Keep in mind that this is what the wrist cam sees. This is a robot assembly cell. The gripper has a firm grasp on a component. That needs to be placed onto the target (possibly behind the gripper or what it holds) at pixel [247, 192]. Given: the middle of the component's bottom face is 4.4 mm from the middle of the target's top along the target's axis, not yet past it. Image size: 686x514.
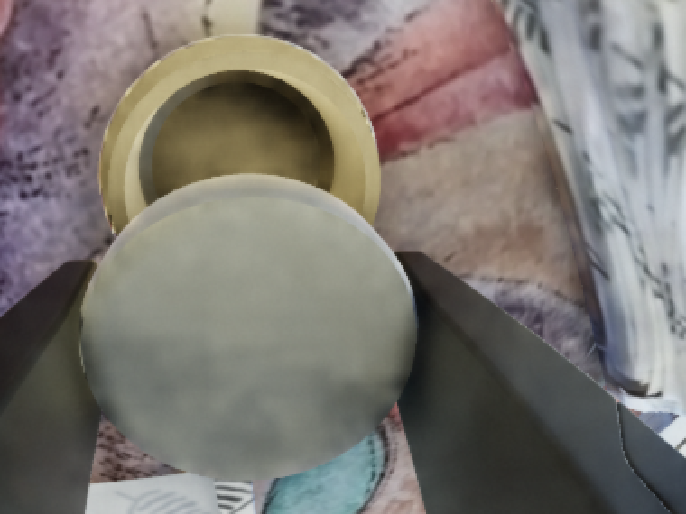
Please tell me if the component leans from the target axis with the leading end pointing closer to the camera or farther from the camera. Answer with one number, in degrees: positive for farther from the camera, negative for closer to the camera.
1.1
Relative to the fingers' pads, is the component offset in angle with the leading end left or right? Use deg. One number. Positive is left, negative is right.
-0.2
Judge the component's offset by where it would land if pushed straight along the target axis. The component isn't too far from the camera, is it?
Yes, it is.
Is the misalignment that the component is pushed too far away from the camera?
Yes
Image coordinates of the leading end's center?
[248, 329]
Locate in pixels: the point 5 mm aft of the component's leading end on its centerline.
[249, 351]
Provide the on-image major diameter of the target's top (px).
275 px
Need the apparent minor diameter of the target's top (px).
262 px
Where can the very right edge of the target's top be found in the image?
[380, 161]
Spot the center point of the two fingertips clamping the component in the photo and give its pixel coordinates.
[234, 286]
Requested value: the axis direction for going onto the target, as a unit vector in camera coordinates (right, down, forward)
[-0.12, -0.44, 0.89]
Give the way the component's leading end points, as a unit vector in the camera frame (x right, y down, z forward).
[-0.06, -0.44, 0.90]
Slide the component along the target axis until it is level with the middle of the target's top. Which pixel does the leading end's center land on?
[244, 312]
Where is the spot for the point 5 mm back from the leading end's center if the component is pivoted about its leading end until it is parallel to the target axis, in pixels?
[252, 351]
